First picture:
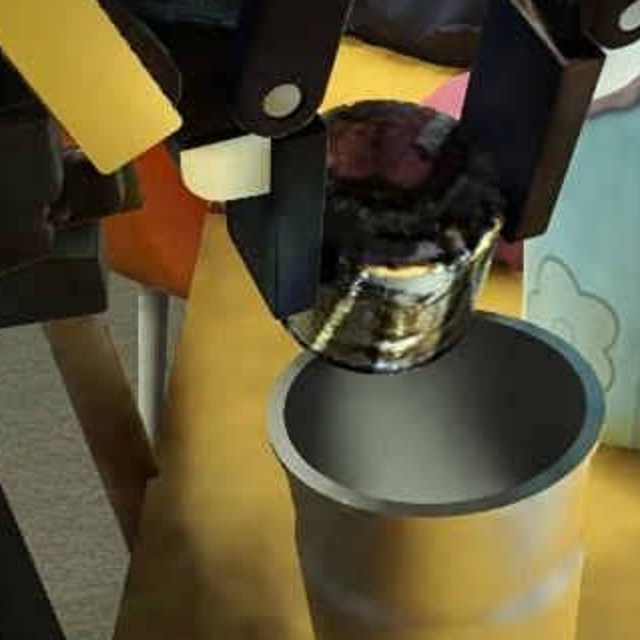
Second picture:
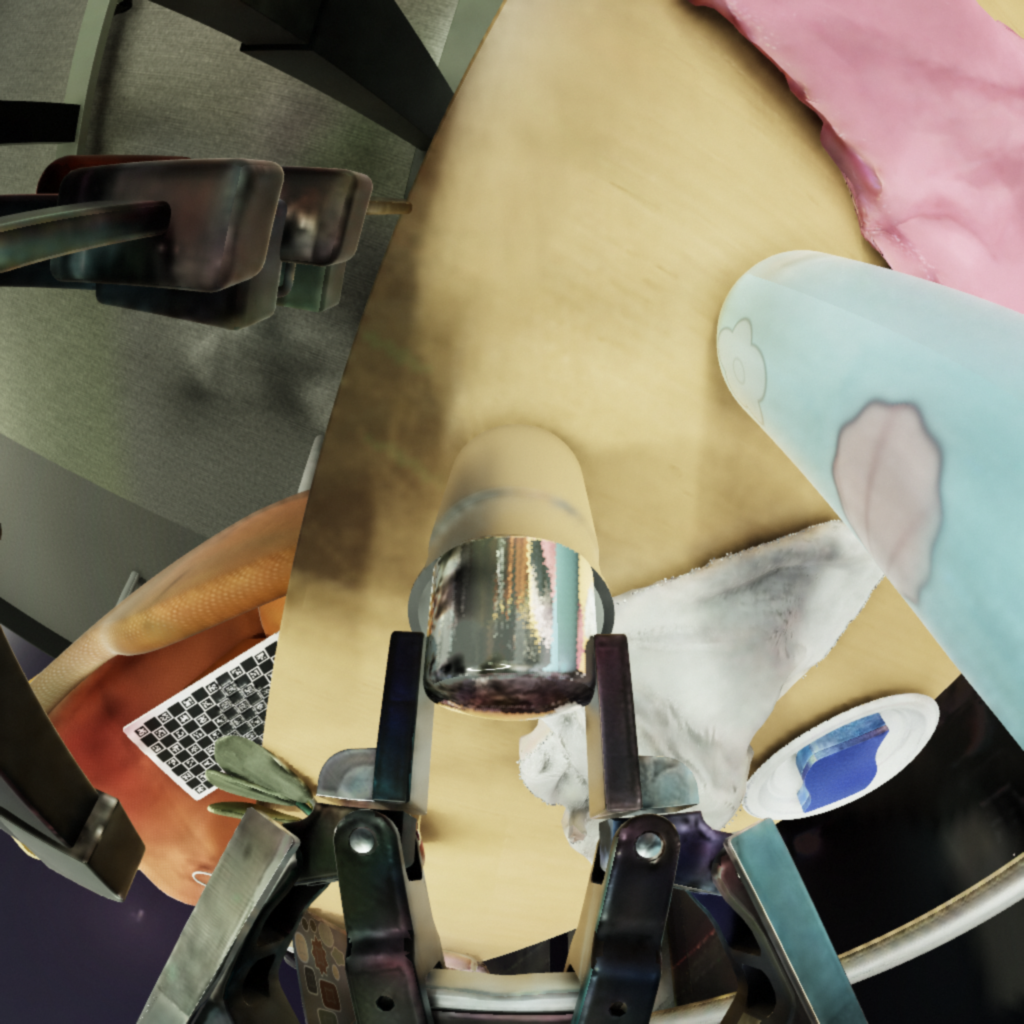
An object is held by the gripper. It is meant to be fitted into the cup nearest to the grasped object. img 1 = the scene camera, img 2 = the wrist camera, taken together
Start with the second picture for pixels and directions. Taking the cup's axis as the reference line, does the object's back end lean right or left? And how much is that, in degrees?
right, 1°
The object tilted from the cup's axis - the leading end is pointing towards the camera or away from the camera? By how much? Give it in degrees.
towards, 22°
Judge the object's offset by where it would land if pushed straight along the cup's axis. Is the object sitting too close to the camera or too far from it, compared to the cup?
Too close
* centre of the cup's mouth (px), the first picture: (432, 400)
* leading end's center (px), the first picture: (373, 291)
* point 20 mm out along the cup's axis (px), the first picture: (427, 303)
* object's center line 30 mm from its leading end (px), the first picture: (391, 174)
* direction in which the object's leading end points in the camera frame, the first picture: [-0.07, 0.52, 0.85]
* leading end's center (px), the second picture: (512, 577)
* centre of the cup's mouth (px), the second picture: (510, 621)
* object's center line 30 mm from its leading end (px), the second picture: (509, 700)
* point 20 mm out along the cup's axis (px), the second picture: (508, 676)
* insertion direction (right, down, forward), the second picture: [0.03, -0.53, 0.85]
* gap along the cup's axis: 9.4 mm
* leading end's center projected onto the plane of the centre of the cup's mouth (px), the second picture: (514, 553)
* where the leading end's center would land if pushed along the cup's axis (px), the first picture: (376, 333)
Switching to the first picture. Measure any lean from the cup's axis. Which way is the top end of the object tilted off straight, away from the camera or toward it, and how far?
Toward the camera, 20 degrees
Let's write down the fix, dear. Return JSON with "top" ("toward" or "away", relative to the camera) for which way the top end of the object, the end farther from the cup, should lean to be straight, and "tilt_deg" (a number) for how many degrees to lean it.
{"top": "away", "tilt_deg": 20}
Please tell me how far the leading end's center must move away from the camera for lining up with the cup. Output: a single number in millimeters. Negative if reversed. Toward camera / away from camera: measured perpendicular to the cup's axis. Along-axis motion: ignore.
-21.8
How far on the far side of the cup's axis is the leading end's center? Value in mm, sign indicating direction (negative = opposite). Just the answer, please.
21.8
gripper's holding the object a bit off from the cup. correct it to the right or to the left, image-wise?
to the right
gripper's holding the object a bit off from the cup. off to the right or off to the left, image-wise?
to the left
